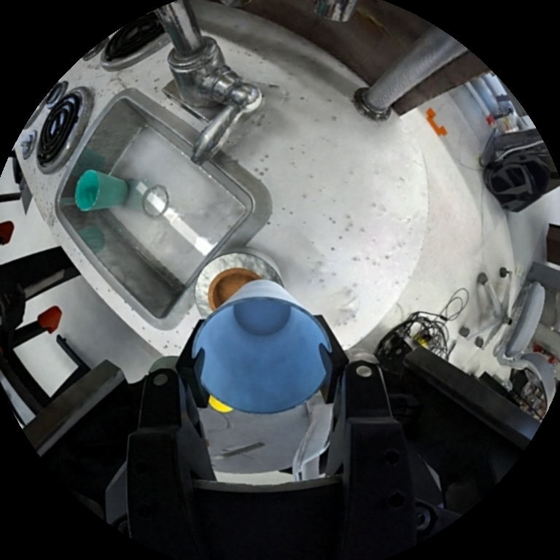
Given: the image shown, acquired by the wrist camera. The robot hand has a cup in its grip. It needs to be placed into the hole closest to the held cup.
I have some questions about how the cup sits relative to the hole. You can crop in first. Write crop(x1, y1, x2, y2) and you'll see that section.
crop(150, 210, 380, 440)
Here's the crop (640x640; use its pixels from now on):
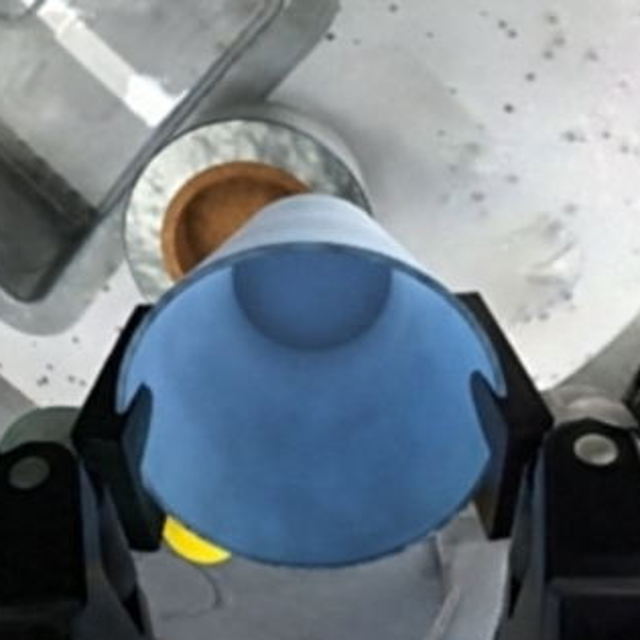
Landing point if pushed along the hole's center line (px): (312, 236)

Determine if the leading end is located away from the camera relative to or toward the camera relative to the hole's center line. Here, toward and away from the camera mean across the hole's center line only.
Toward
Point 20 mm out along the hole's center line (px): (236, 278)
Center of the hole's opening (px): (246, 247)
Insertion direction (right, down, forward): [-0.07, -0.29, 0.96]
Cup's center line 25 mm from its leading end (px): (311, 313)
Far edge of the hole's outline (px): (236, 312)
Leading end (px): (311, 274)
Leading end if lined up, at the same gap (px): (233, 287)

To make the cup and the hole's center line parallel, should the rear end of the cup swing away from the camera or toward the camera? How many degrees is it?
8° away
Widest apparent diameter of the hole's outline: 148 px
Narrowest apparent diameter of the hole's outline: 136 px
